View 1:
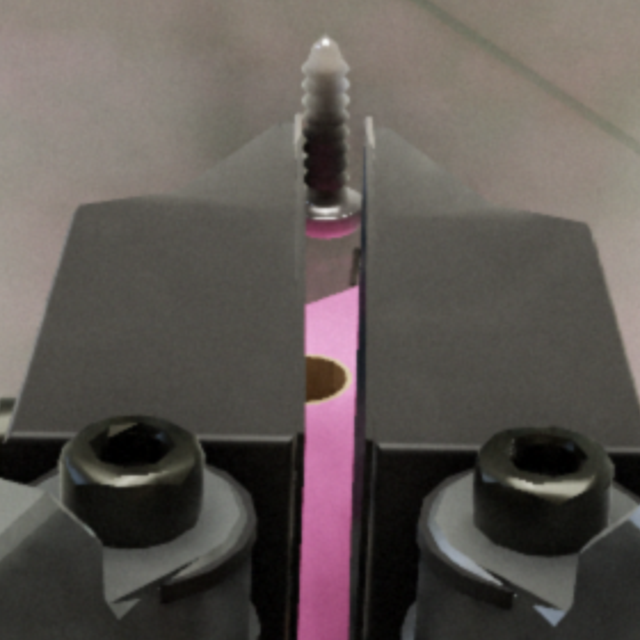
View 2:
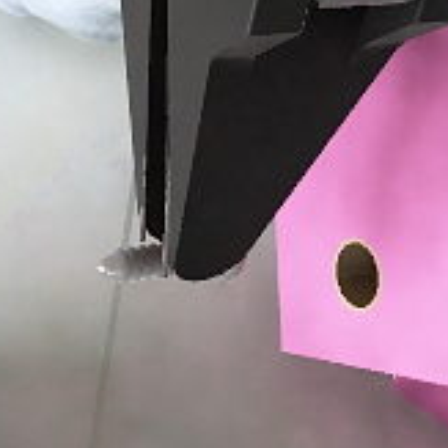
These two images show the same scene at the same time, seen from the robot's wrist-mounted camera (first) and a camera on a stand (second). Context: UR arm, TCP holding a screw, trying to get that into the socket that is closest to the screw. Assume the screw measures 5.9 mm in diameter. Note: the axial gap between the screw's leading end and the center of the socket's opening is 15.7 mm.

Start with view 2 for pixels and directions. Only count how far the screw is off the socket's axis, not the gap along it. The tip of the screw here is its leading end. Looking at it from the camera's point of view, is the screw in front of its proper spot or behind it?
front
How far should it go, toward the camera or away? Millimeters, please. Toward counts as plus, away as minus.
-1.3 mm
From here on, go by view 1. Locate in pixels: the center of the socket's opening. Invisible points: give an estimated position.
[304, 378]
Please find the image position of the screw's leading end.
[326, 227]
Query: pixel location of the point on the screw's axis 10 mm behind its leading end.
[325, 104]
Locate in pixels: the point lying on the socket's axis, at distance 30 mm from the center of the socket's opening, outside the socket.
[295, 29]
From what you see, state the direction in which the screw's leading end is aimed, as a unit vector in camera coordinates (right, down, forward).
[-0.03, 0.93, 0.38]
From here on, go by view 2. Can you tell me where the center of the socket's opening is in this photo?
[356, 275]
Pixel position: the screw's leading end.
[234, 250]
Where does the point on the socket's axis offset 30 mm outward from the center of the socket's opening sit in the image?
[107, 315]
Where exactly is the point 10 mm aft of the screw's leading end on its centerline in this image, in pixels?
[146, 262]
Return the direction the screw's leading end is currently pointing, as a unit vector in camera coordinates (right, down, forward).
[0.85, -0.14, 0.50]
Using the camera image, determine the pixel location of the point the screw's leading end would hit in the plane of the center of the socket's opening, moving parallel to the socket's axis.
[358, 232]
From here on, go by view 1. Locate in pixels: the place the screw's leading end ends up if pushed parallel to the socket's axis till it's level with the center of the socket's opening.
[329, 406]
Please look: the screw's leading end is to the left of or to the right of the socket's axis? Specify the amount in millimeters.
2.0 mm right
